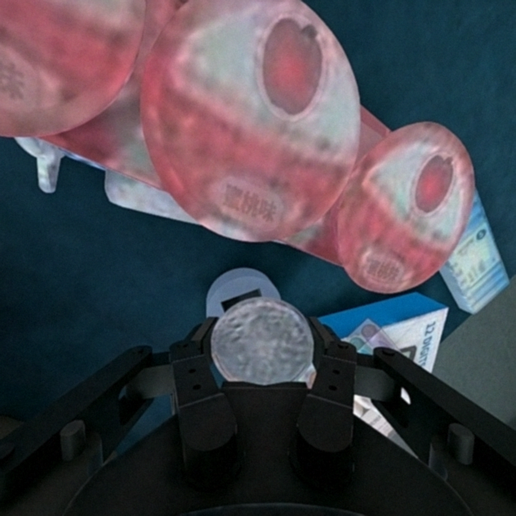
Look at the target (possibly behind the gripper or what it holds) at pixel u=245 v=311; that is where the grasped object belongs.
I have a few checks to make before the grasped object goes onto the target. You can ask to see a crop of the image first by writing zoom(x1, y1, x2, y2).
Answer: zoom(140, 220, 320, 400)
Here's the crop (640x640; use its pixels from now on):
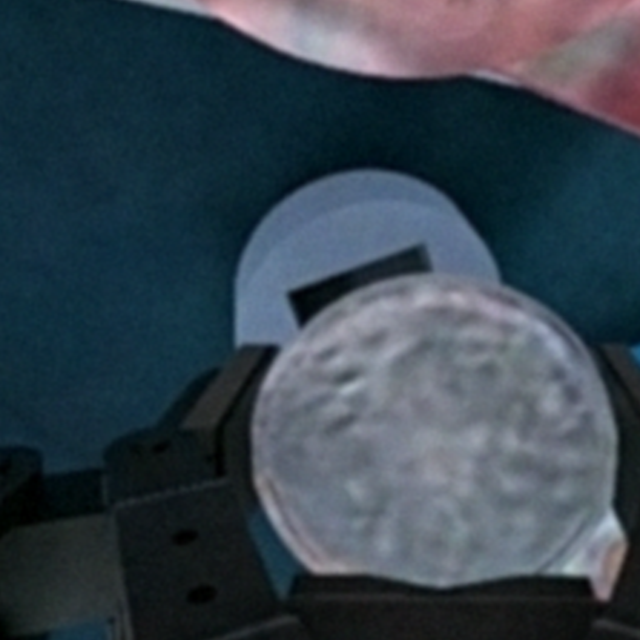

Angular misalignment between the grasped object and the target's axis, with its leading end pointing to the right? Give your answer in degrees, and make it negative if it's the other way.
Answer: 12

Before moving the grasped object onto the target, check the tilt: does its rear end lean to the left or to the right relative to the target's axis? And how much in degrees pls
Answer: 12 degrees left

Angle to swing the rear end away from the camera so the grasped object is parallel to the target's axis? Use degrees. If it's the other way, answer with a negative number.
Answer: 10

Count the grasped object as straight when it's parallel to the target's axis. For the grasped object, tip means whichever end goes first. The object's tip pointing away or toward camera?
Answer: away
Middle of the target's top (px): [375, 326]
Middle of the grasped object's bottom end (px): [432, 437]
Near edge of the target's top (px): [331, 209]
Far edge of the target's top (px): [414, 427]
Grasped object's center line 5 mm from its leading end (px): [433, 455]
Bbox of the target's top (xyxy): [235, 202, 502, 439]
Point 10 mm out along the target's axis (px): [384, 352]
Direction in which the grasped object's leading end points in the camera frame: [0.00, -0.21, 0.98]
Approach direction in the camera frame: [-0.25, -0.31, 0.92]
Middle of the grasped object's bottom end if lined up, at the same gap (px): [417, 442]
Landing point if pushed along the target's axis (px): [387, 322]
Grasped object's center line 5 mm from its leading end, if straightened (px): [440, 457]
